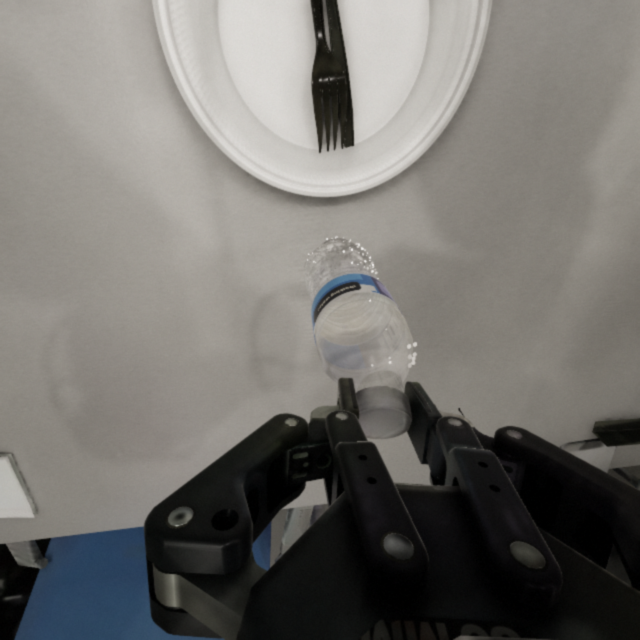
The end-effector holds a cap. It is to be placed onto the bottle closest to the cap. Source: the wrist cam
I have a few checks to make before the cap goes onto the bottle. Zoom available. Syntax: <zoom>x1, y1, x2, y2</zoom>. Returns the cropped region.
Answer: <zoom>300, 320, 430, 450</zoom>
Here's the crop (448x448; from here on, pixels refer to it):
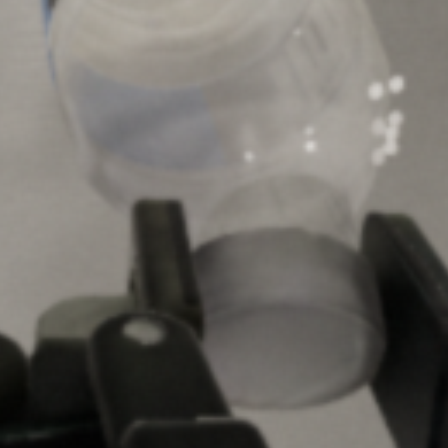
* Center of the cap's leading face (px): (270, 285)
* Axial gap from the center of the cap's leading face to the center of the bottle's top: 5.3 mm
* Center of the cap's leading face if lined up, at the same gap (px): (300, 303)
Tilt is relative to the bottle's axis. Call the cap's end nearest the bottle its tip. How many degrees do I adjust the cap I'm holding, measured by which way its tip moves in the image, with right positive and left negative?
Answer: -11°
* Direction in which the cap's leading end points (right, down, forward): [0.04, -0.68, 0.73]
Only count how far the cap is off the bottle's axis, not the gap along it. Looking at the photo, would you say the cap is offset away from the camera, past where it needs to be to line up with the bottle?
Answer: No
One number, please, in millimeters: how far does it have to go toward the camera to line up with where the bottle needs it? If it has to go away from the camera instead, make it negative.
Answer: -5.3 mm
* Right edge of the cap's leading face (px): (374, 270)
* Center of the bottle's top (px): (291, 277)
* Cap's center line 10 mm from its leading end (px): (276, 348)
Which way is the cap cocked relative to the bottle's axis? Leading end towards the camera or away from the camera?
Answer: Towards
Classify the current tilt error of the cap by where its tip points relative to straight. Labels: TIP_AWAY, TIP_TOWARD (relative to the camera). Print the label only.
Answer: TIP_TOWARD
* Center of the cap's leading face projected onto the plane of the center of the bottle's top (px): (261, 259)
